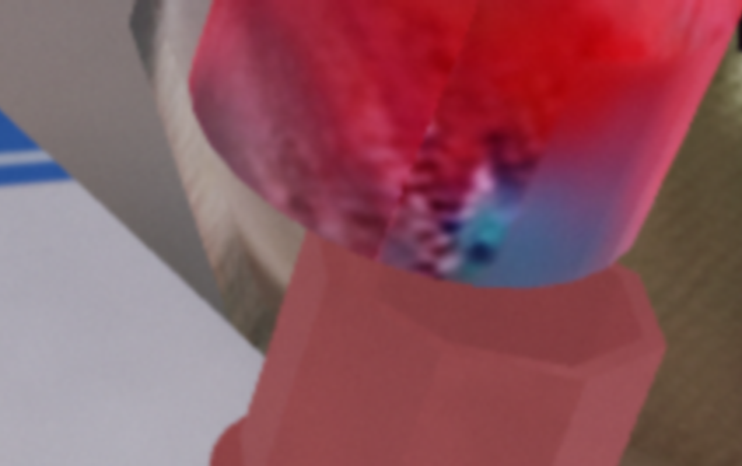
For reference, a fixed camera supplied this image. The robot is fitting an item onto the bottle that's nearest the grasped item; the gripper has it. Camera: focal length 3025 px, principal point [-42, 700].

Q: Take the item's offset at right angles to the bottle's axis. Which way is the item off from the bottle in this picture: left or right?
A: left
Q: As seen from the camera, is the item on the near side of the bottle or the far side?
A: near
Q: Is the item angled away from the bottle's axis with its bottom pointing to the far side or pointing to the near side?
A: Far side
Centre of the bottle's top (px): [487, 277]
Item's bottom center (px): [415, 143]
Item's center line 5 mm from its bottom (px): [443, 74]
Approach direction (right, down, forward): [-0.22, 0.78, 0.58]
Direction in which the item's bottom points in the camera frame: [-0.23, 0.70, 0.68]
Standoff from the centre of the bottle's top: 8.5 mm
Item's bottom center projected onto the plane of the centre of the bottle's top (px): [374, 264]
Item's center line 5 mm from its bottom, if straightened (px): [440, 69]
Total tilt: 7 degrees
